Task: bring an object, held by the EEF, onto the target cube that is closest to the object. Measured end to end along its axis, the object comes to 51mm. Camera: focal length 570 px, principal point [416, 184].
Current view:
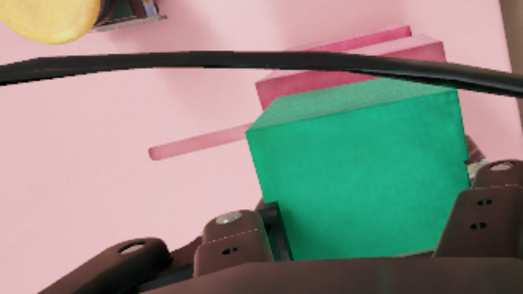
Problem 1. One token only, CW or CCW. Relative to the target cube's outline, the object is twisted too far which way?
CW
